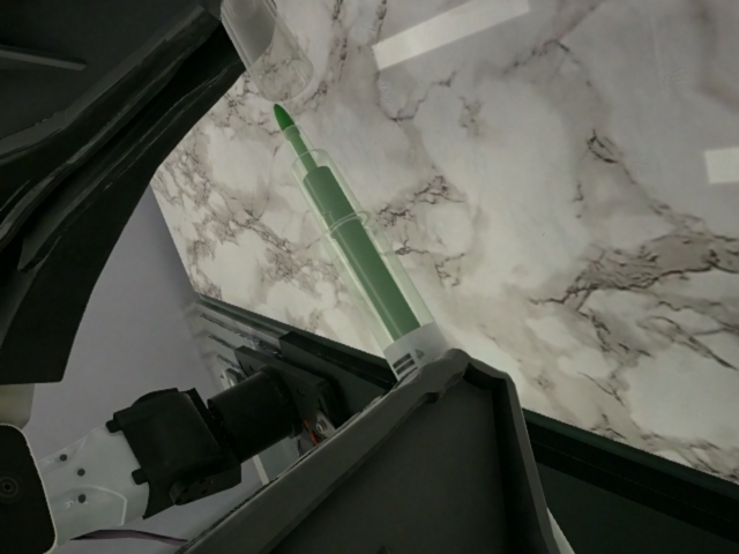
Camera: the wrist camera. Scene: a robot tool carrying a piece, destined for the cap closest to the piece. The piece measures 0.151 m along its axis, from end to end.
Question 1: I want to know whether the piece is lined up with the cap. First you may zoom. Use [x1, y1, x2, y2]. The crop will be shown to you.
[190, 10, 400, 220]
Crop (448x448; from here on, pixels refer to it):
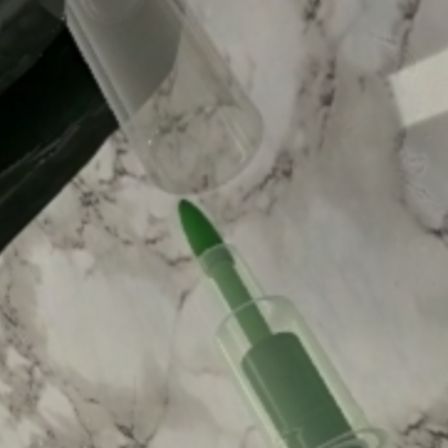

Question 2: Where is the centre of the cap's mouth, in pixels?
(205, 147)

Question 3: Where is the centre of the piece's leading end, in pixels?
(181, 199)

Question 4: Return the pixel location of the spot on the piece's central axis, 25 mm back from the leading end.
(322, 442)

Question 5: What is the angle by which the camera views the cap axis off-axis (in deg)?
50.4°

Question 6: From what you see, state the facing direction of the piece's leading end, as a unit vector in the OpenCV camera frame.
[-0.48, -0.84, 0.26]

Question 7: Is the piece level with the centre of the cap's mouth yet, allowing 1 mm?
yes

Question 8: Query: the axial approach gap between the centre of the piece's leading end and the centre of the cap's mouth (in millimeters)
0.6 mm

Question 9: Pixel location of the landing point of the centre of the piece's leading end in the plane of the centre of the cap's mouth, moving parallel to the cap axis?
(178, 194)

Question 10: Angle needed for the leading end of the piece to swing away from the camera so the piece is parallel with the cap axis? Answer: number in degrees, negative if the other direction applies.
5.7

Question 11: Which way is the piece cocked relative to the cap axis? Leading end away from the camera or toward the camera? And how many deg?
toward, 5.7°

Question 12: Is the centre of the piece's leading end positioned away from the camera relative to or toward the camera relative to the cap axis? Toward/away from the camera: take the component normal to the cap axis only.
away
